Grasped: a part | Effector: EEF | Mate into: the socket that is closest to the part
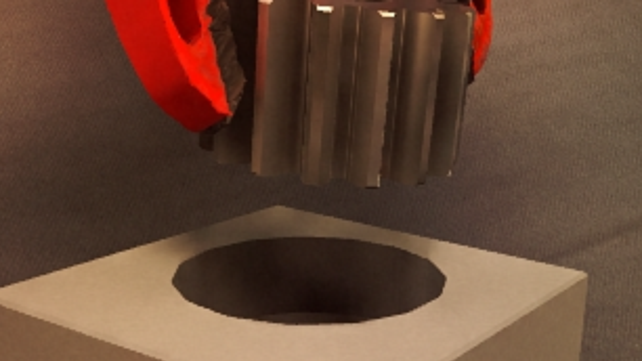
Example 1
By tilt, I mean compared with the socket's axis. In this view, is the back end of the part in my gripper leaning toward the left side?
No
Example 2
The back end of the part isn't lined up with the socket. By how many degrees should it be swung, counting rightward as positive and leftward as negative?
-3°
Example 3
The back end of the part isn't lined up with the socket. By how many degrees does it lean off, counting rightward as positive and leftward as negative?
+3°
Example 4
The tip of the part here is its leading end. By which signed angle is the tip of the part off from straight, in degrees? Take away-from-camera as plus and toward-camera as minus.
+2°
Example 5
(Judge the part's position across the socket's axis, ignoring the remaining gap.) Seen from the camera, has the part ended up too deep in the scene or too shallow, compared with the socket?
Too deep
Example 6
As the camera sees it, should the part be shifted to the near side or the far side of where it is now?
the near side
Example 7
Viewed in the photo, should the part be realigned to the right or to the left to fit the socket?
Left
